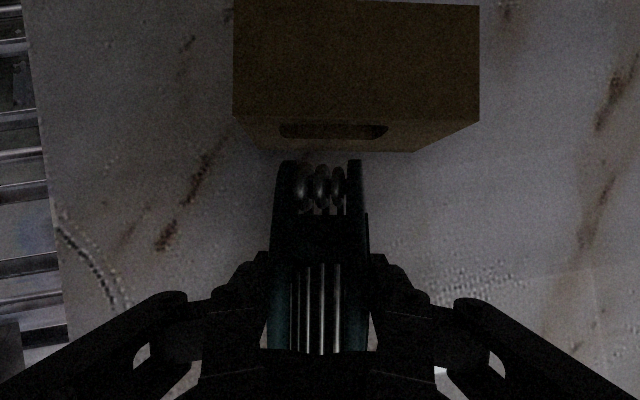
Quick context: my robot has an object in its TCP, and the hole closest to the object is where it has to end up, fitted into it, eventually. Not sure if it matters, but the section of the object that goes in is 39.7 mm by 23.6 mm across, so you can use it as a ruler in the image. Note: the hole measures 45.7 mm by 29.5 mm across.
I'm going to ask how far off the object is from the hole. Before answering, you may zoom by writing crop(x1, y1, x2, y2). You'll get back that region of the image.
crop(180, 80, 490, 390)
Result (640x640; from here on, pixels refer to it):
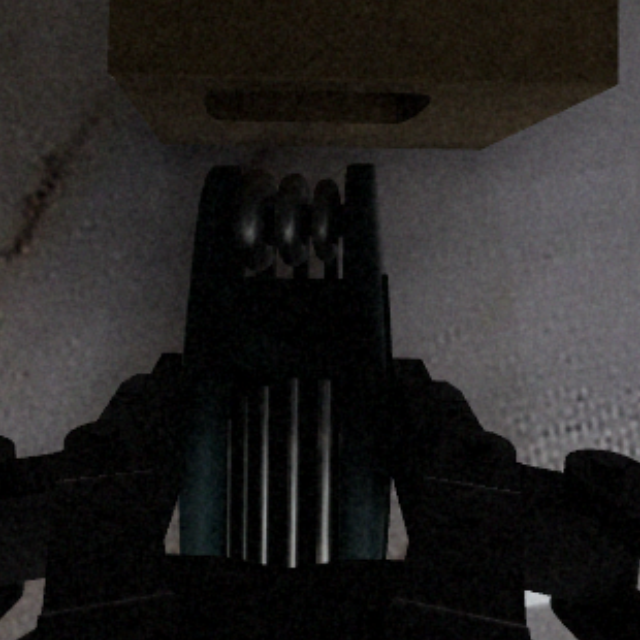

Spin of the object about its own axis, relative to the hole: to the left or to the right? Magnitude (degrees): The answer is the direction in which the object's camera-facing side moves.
left, 15.5°

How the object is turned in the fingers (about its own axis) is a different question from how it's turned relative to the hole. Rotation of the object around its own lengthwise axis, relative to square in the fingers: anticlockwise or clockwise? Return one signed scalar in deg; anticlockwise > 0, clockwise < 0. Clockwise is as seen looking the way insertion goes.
+11.6

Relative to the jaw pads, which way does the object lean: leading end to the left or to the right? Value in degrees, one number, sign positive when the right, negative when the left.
-0.1

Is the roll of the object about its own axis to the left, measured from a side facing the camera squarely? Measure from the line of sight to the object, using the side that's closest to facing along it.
yes

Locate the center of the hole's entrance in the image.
(314, 108)

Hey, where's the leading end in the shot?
(292, 165)

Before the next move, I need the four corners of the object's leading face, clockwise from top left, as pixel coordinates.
(205, 162), (372, 160), (377, 168), (222, 170)

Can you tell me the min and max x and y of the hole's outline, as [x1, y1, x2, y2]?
[199, 88, 441, 124]

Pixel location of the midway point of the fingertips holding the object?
(290, 406)

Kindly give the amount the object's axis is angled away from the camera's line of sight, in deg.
81.6°

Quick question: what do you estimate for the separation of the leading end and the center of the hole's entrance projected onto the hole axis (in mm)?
11.9 mm

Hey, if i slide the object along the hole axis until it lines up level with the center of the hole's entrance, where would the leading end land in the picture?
(293, 108)

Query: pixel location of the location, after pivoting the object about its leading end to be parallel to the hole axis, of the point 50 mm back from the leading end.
(290, 405)

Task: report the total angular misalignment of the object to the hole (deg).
0.9°

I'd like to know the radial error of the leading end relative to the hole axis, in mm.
4.4 mm
